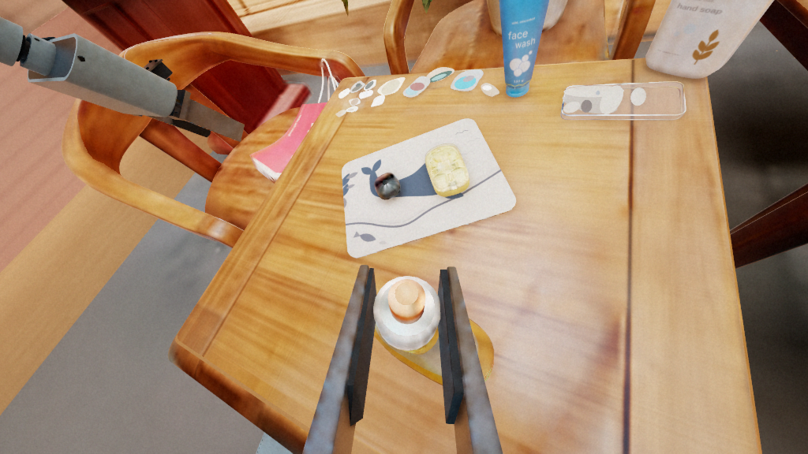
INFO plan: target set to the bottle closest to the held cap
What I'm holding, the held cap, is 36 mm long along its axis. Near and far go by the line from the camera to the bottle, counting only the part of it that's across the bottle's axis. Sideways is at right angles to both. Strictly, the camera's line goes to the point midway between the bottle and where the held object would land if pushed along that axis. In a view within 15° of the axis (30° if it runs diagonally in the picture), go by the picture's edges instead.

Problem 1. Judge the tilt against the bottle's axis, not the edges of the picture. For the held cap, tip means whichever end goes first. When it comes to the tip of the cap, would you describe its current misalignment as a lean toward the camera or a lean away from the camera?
Away
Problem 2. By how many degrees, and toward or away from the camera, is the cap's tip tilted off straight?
11 degrees, away from the camera.
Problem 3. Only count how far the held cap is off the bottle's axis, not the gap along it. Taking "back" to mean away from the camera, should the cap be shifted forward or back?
forward
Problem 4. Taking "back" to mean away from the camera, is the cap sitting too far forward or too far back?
too far back
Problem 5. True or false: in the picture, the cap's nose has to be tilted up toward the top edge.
True
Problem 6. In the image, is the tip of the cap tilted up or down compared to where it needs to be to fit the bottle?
down
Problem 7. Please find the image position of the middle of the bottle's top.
[410, 325]
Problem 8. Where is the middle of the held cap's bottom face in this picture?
[407, 317]
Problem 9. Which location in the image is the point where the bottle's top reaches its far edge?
[391, 313]
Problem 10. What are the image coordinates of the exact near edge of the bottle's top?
[431, 338]
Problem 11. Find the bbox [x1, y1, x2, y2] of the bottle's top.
[387, 301, 434, 352]
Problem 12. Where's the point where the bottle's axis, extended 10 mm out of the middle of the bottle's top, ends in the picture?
[404, 322]
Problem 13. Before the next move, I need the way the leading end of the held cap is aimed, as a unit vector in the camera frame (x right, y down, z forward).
[0.02, 0.55, 0.83]
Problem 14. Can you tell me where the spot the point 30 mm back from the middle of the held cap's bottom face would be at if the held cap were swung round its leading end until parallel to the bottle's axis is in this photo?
[387, 304]
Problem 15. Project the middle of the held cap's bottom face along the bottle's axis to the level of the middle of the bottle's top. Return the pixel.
[410, 319]
